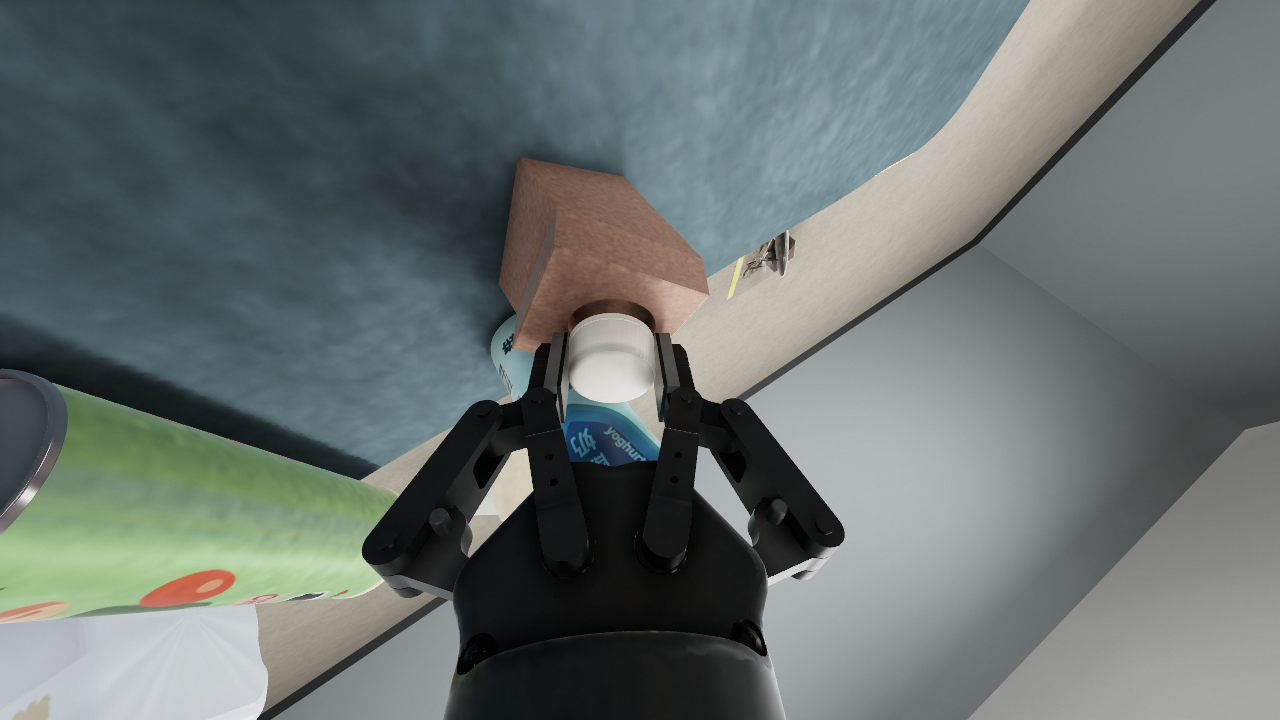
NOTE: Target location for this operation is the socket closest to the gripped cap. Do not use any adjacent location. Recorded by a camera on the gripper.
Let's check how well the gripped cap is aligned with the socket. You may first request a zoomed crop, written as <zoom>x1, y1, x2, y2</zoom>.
<zoom>500, 240, 680, 420</zoom>
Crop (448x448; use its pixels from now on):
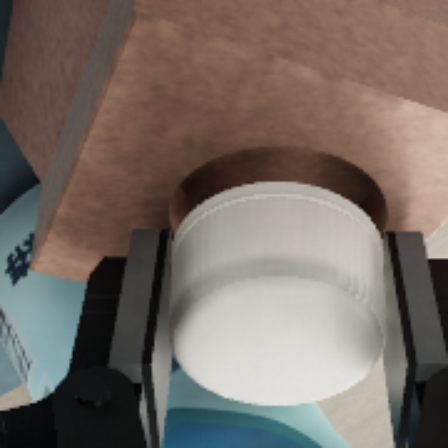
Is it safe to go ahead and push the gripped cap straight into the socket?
Not yet. Swing the gripped cap's tail end 7.7 deg further from the camera, pivoting on its leading end. Shift the gripped cap 4 mm nearer to the camera. Then push it straight in.
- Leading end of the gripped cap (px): (278, 259)
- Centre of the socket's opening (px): (279, 219)
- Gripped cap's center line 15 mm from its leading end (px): (278, 320)
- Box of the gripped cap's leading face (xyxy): [171, 180, 384, 325]
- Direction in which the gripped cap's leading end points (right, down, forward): [-0.05, -0.76, 0.65]
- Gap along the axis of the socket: 6 mm
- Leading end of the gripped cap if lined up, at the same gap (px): (279, 245)
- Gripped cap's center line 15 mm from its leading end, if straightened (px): (278, 326)
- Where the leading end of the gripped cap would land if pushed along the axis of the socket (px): (277, 233)
